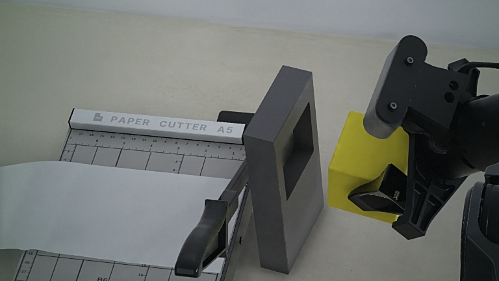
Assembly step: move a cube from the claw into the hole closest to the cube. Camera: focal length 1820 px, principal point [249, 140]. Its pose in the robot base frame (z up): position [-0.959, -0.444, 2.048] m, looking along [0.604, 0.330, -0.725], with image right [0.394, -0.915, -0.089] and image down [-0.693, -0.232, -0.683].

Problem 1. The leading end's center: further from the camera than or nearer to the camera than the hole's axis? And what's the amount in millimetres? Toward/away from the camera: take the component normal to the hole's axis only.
Hard to tell from this view: somewhere between 2.0 mm further and 14.0 mm further. A closer look or another angle would help.

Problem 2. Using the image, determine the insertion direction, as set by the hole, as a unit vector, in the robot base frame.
[0.00, 1.00, 0.00]

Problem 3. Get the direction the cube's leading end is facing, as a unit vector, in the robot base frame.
[-0.07, 0.99, 0.12]

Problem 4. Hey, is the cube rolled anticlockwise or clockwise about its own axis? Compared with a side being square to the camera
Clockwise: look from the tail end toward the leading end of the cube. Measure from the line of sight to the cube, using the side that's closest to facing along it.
clockwise

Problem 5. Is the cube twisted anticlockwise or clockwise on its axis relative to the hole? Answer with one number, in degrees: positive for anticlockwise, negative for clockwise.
8

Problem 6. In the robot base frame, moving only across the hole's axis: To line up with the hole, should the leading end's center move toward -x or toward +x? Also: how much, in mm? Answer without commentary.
5.4 mm -x

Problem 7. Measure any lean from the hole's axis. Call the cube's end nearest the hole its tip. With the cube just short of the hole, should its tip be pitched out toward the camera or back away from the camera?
Back away from the camera

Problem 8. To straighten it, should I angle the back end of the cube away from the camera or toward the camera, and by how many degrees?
Toward the camera, 8 degrees

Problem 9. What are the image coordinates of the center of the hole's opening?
[298, 151]

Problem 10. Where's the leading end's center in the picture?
[338, 158]

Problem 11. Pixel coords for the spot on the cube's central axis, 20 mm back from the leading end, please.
[360, 164]

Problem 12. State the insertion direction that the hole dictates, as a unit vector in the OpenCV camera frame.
[-0.91, -0.23, 0.33]

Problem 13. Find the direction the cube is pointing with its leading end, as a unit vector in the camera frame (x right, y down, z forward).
[-0.95, -0.26, 0.19]

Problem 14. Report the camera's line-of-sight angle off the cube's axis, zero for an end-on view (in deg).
82

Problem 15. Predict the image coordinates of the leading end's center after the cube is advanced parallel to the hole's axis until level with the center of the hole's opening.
[300, 148]

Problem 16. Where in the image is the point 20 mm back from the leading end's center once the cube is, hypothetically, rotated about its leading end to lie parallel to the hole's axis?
[360, 163]
